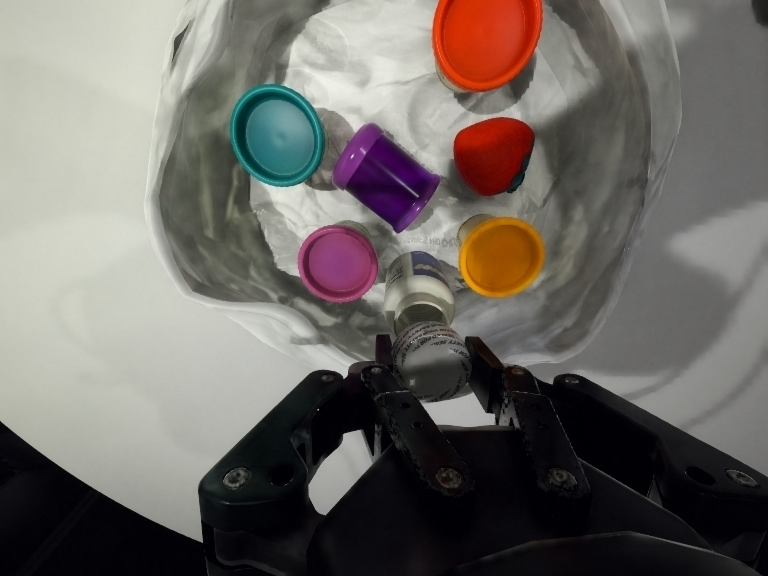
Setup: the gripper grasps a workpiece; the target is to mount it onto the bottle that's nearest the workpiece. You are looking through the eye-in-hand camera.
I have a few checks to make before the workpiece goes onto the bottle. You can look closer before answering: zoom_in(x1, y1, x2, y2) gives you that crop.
zoom_in(350, 260, 490, 400)
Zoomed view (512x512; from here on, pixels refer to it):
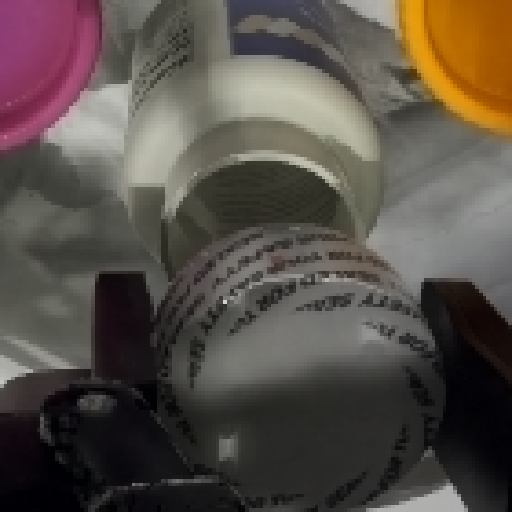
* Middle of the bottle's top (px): [262, 245]
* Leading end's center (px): [279, 333]
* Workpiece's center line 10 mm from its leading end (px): [290, 373]
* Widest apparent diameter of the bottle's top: 208 px
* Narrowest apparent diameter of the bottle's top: 179 px
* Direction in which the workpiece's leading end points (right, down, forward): [-0.03, -0.37, 0.93]
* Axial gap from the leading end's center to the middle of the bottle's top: 17 mm
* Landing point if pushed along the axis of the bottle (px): [270, 271]
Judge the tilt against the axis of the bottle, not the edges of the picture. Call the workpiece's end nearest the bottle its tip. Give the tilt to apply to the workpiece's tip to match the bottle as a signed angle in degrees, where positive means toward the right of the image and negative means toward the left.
+4°
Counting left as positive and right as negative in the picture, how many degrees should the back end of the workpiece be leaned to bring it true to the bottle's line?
4°
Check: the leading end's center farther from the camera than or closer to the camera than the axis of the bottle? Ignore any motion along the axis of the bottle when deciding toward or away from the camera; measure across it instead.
Farther
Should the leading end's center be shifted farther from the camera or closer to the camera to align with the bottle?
Closer
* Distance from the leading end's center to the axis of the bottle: 5 mm
